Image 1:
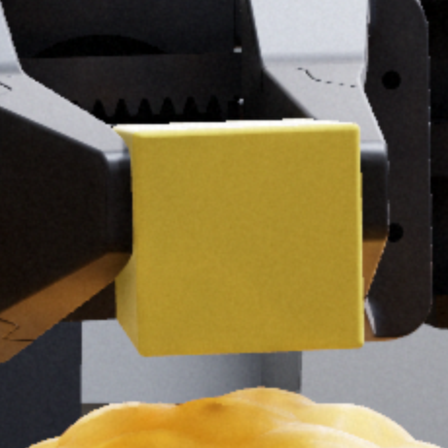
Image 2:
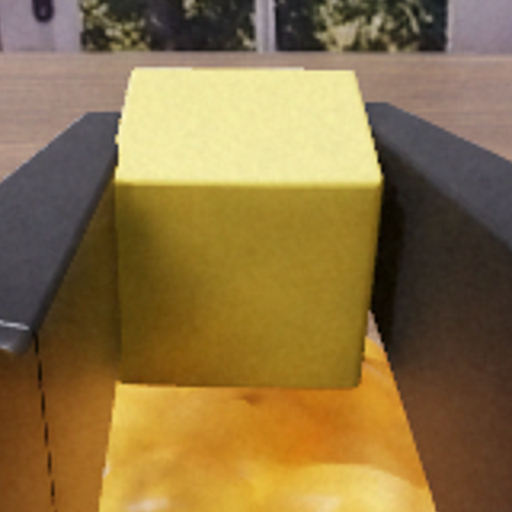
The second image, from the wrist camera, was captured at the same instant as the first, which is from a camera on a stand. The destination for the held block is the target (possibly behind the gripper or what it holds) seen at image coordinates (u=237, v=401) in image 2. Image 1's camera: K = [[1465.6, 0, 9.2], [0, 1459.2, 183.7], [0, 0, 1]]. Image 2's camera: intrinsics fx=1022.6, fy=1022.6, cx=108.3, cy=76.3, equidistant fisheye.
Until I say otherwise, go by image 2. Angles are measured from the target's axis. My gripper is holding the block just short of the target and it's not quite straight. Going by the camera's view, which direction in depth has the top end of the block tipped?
Toward the camera
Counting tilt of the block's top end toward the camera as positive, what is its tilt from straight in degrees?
7.1°
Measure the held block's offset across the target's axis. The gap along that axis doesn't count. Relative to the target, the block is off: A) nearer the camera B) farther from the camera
B
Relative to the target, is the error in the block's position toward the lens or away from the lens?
Away from the lens
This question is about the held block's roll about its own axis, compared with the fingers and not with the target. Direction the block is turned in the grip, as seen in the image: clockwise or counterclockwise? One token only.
clockwise
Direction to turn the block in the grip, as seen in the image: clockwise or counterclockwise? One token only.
counterclockwise
